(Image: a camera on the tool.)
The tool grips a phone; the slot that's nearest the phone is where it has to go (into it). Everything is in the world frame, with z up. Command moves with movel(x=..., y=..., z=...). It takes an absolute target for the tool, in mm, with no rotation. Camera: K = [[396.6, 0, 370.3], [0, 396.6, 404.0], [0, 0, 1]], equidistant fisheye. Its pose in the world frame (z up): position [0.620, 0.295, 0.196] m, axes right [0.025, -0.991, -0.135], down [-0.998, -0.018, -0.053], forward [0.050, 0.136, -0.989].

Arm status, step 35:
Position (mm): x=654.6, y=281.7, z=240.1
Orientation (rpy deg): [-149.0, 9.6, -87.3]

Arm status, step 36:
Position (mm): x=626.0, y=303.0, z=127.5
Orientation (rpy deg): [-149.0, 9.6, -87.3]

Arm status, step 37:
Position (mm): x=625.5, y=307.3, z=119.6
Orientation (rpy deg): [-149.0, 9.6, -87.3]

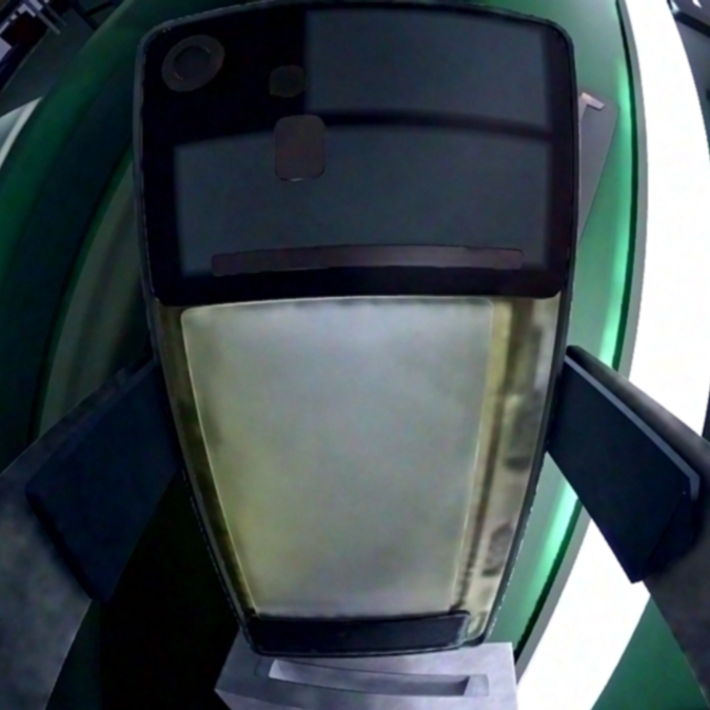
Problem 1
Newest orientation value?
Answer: [-149.0, 9.6, -87.3]

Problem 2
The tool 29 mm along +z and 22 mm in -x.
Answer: movel(x=603.5, y=307.3, z=148.6)

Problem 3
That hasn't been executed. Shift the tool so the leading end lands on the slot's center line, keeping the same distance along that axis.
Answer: movel(x=625.2, y=308.9, z=120.2)
